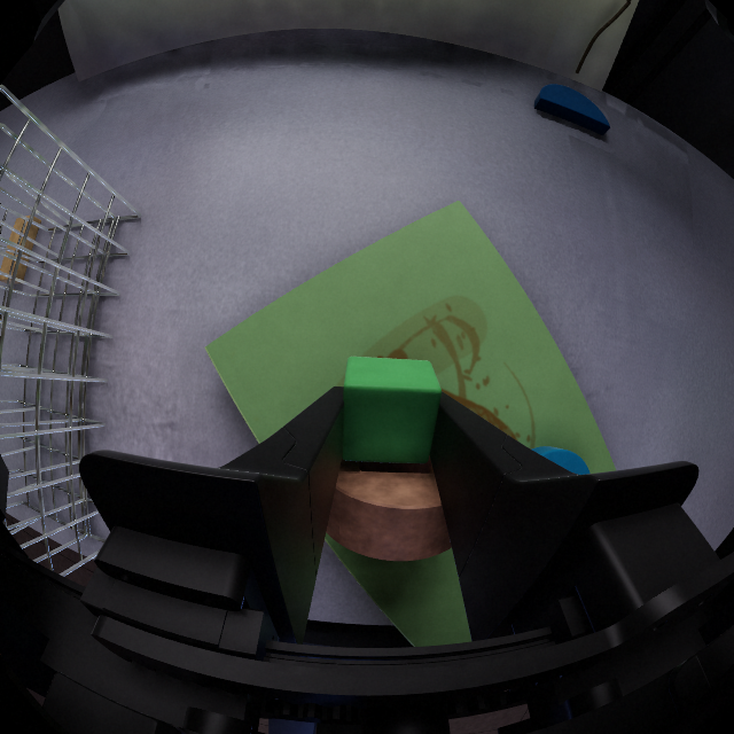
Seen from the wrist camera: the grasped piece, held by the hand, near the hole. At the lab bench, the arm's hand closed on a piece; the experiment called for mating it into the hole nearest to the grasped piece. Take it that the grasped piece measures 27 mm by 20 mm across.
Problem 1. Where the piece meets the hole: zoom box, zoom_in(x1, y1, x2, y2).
zoom_in(280, 350, 510, 580)
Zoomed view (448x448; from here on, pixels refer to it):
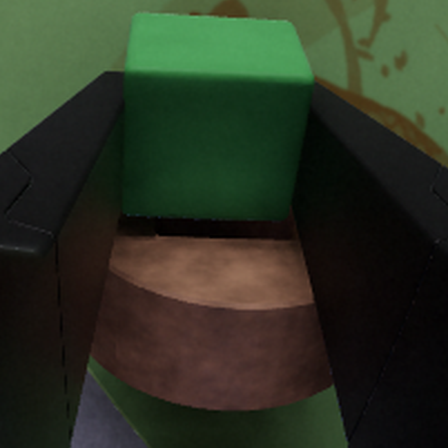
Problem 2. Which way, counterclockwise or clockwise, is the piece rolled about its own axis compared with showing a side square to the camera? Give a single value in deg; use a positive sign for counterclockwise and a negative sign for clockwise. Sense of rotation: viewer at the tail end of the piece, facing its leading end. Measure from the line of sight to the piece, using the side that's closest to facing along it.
6
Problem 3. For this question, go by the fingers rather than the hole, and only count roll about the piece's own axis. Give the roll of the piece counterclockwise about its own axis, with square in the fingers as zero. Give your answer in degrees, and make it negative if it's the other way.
-1
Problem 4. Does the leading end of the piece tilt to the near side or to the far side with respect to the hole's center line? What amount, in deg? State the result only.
11 degrees to the far side
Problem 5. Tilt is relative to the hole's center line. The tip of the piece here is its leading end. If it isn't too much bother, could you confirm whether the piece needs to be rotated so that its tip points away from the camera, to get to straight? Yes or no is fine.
No
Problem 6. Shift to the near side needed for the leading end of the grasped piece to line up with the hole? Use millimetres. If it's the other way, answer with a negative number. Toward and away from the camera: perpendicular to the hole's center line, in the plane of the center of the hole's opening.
-3.5
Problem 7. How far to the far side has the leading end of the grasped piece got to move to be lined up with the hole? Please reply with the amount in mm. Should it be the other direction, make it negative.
3.5
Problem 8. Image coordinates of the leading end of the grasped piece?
(202, 183)
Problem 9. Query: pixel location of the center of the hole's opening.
(232, 209)
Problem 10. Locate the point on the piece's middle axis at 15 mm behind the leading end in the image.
(210, 109)
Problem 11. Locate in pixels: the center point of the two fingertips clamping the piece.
(196, 105)
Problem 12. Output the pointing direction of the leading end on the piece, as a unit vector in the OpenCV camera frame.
[-0.06, 0.91, 0.42]
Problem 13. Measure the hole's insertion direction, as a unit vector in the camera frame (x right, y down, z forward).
[-0.06, 0.97, 0.24]
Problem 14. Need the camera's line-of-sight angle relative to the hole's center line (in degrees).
62
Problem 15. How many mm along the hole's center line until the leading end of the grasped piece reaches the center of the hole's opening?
6.2 mm
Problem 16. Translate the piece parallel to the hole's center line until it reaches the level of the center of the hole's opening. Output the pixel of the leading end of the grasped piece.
(199, 215)
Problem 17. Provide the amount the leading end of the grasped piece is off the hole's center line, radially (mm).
6.7
